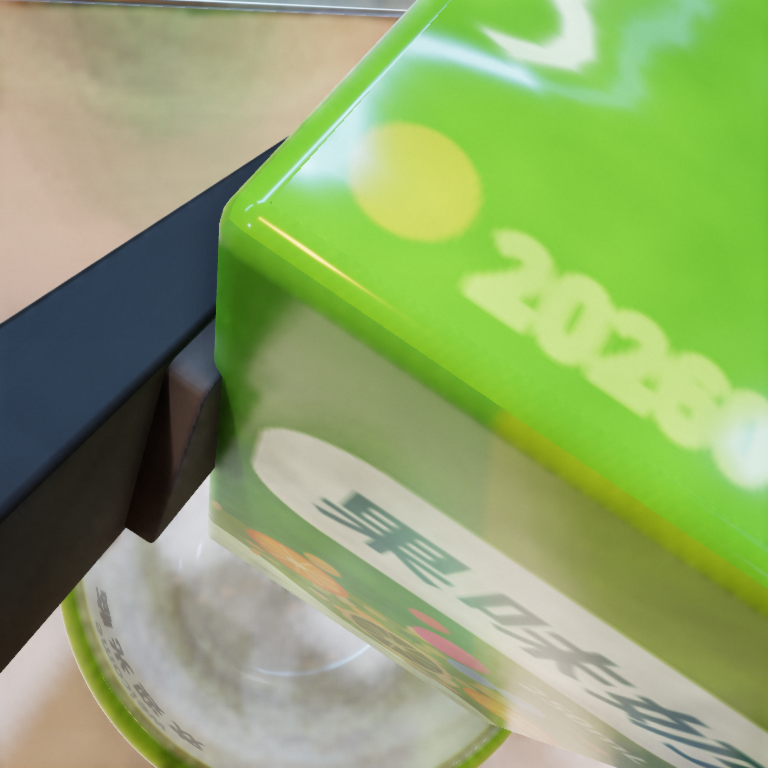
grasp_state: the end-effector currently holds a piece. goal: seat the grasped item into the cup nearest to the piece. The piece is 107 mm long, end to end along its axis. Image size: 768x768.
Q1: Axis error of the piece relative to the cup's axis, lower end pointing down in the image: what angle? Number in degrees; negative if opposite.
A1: -8

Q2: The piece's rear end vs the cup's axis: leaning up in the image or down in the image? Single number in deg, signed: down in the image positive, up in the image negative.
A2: 8

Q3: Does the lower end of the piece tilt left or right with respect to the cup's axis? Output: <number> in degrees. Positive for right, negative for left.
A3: 1

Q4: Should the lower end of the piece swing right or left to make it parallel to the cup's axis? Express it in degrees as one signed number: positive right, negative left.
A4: -1

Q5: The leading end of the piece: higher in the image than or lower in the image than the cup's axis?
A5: Lower

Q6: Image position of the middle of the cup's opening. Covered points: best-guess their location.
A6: [340, 515]

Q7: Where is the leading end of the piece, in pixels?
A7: [400, 536]

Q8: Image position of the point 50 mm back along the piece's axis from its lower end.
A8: [502, 490]

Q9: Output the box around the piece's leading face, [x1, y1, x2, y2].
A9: [203, 369, 571, 724]

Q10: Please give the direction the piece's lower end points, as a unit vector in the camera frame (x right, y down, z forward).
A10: [-0.25, 0.33, 0.91]

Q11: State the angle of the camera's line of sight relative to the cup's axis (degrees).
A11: 20 degrees

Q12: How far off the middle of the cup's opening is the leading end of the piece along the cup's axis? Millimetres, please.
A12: 9 mm

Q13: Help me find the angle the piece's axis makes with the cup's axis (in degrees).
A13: 8 degrees
